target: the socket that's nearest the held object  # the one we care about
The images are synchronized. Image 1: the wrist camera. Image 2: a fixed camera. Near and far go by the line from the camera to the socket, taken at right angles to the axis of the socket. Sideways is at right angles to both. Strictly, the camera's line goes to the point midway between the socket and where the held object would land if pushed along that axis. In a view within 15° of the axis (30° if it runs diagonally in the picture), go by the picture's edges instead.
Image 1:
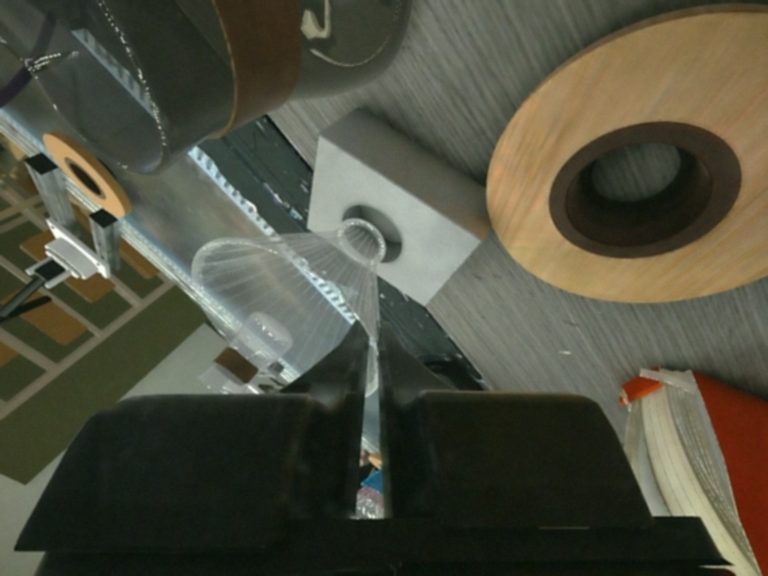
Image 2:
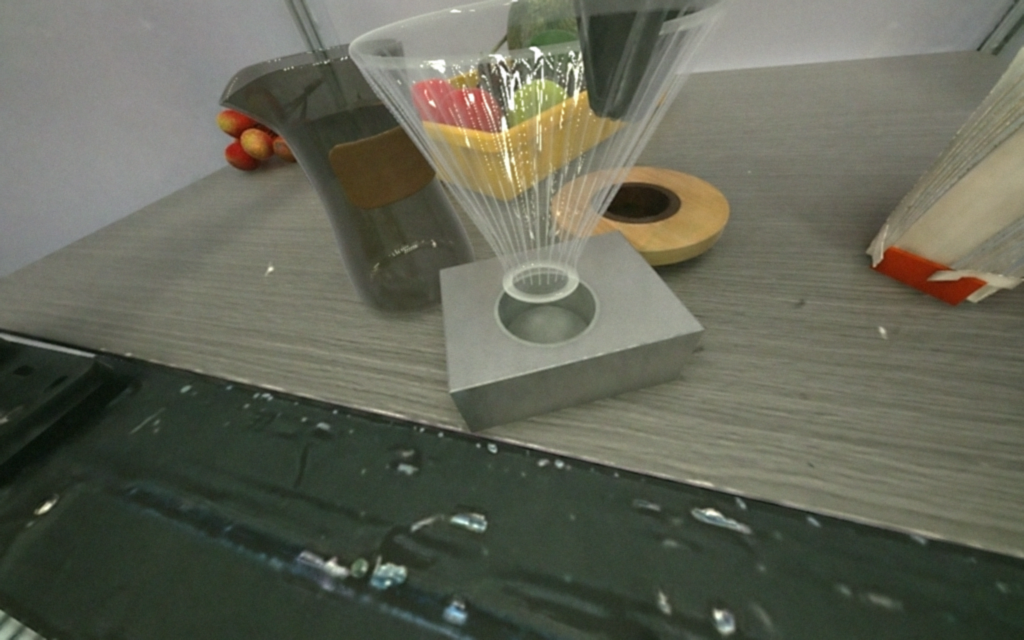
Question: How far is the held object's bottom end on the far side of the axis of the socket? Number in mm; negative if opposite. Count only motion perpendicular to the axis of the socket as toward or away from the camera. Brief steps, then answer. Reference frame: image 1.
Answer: Image 1: leading end at (361, 242), socket at (371, 235)
Image 2: leading end at (540, 282), socket at (545, 305)
Let g be the gap along the axis, d the offset away from image 1's camera, and s the offset to the right in image 1
s ≈ -1.9 mm
In image 1 it looks 7.1 mm out along the axis: 0.76 g + 0.65 d = 7.1
In image 2 it looks 10.3 mm out along the axis: 0.7 g - 0.72 d + 0.02 s = 10.3
Solving: g = 11.8 mm, d = -2.9 mm
=> -2.9
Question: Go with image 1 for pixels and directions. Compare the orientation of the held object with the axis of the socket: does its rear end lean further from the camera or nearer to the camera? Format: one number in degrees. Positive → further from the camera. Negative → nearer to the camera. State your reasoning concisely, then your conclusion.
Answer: If it were straight, the held object would be seen about 52° from end-on
It's seen about 42° from end-on
Its rear end leans 52 - 42 = 10° nearer to the camera, so its leading end points further from the camera
=> -10
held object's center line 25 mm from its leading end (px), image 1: (342, 264)
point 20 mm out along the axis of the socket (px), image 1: (354, 254)
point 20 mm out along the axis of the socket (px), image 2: (544, 271)
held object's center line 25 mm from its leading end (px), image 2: (538, 227)
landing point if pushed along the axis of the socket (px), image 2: (541, 300)
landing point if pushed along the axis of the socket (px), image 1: (370, 231)
